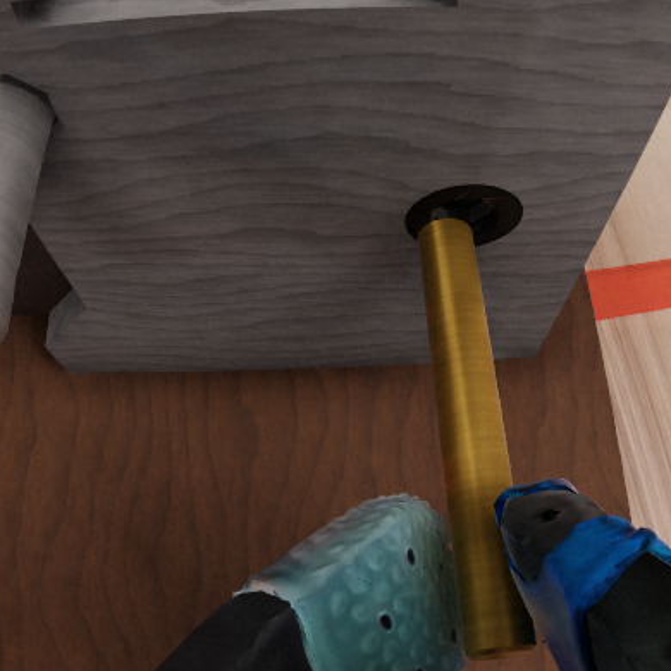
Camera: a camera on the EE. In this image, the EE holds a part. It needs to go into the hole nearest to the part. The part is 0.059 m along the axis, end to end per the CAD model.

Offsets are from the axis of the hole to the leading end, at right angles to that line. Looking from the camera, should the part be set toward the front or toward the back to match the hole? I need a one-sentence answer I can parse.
It should be set toward the back.
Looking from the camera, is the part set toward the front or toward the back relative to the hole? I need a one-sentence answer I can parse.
It is set toward the front.
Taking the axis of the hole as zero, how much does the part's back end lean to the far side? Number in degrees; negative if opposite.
-8.0
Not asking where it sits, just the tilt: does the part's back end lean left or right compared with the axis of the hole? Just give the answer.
right
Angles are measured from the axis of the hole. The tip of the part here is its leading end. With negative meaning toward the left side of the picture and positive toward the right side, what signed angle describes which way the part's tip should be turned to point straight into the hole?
+2.3°
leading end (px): (444, 233)
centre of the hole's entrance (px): (464, 217)
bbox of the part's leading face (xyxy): [417, 215, 471, 249]
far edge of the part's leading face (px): (446, 249)
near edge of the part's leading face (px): (442, 215)
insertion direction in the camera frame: [-0.06, -0.87, 0.49]
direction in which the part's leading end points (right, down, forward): [-0.09, -0.79, 0.61]
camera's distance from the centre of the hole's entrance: 11.2 cm
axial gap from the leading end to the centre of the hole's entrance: 3.4 mm
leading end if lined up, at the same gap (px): (466, 237)
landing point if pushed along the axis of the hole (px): (442, 213)
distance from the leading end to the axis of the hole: 3.7 mm
